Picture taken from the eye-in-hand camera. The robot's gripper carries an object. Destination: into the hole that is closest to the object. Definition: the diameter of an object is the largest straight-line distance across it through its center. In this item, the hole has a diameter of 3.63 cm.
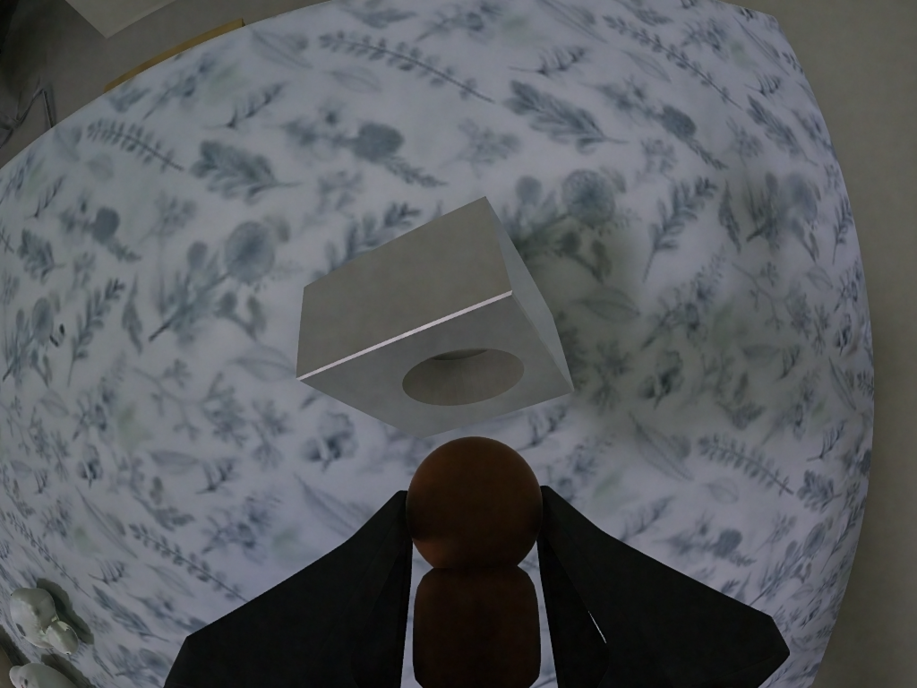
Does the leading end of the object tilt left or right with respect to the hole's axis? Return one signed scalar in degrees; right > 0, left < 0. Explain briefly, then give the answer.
Leading end at x=472, y=438
50 mm back along its center line: x=476, y=622
If it were straight, that would be at x=501, y=621
The difference has a component of 24.6 px left
At about 4.03 px/mm, that's 24.6 / 4.03 = 6.1 mm
Its rear end leans asin(6.1 / 50) = 7° that way, so its leading end points right
Answer: 7
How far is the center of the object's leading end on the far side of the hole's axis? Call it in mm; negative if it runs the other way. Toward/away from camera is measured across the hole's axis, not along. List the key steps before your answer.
Leading end at x=472, y=438, hole at x=463, y=380
Gap along the axis ≈ 18.5 mm
Pushed straight in, it lands at x=463, y=379
Its miss has a component of 1.3 px closer to the camera
Scale that way ≈ 1.49 px/mm
Offset = 1.3 / 1.49 = 0.9 mm
Answer: -0.9
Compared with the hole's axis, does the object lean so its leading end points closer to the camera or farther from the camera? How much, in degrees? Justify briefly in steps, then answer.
If it were straight, the object would be seen about 72° from end-on
It's seen about 74° from end-on
Its rear end leans 74 - 72 = 2° farther from the camera, so its leading end points closer to the camera
Answer: closer, 2 deg
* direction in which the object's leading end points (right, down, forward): [-0.01, -0.87, 0.49]
